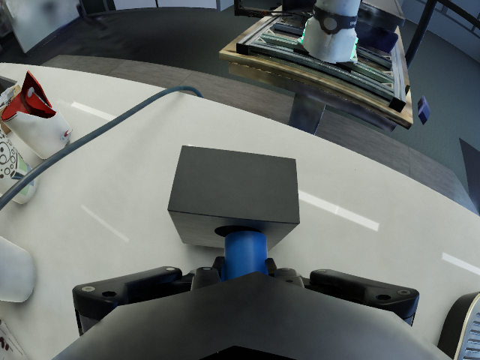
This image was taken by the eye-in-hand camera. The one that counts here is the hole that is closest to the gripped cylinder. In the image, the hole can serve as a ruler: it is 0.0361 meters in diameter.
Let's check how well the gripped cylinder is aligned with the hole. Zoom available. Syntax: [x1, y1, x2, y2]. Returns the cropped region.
[200, 210, 310, 320]
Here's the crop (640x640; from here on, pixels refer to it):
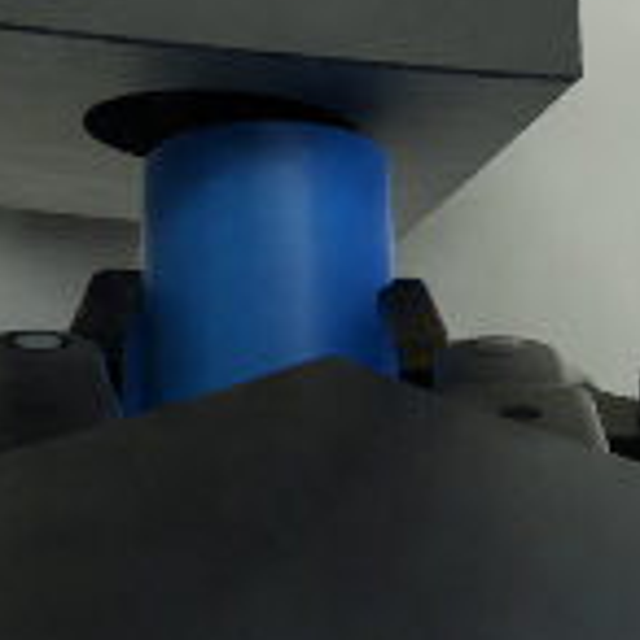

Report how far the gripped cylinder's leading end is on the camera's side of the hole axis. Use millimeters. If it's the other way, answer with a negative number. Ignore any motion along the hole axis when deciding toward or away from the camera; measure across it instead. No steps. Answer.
+2

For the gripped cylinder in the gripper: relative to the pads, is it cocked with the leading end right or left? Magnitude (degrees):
Left, 1°

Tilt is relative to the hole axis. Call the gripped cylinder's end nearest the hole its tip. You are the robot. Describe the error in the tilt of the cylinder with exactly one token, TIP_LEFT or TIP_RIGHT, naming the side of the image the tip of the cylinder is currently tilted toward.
TIP_LEFT

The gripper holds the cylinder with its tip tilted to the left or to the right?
The tip is tilted to the left.

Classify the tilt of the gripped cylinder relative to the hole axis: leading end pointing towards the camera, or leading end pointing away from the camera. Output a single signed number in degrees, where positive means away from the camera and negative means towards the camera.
+6

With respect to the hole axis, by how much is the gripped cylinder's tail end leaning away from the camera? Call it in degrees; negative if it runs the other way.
-6

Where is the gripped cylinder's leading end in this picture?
(265,165)

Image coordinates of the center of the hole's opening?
(219,133)

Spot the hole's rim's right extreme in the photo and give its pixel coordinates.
(358,141)

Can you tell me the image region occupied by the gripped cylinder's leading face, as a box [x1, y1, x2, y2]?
[143, 117, 387, 205]

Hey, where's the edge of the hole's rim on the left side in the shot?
(81,123)

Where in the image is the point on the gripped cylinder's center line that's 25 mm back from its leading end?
(267,352)

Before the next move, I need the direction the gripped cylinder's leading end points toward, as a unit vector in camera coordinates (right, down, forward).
[0.00, -0.81, 0.59]

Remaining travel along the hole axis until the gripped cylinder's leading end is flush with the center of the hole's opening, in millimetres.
5 mm

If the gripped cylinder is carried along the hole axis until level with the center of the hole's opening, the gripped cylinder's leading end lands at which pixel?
(267,132)

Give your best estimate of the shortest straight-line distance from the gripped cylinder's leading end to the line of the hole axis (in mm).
6 mm
